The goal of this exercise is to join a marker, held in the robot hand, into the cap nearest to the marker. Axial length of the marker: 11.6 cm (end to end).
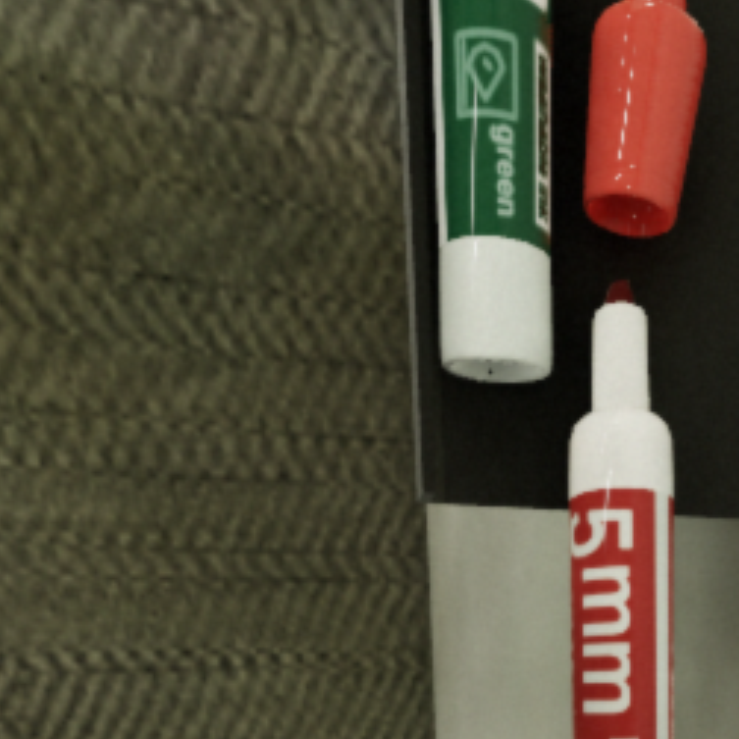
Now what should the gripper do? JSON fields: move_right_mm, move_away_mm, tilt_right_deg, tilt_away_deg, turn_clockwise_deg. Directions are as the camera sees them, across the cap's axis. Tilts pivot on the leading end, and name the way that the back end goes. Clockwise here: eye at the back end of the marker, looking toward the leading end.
{"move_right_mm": 0.2, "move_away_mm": 4.9, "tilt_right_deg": -8, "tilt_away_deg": 10, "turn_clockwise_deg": 0}
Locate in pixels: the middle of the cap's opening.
[629, 216]
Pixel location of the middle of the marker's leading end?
[619, 282]
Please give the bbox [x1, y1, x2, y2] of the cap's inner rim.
[588, 194, 669, 235]
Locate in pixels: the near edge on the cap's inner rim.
[631, 195]
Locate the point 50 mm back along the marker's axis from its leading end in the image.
[622, 593]
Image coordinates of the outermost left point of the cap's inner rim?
[588, 209]
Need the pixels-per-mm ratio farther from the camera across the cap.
2.9
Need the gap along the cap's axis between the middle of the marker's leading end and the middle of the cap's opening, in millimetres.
11.6 mm
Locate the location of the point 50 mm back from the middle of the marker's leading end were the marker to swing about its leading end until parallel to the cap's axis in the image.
[581, 593]
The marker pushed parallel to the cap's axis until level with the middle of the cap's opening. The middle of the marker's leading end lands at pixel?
[629, 201]
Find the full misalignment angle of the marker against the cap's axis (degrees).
13 deg
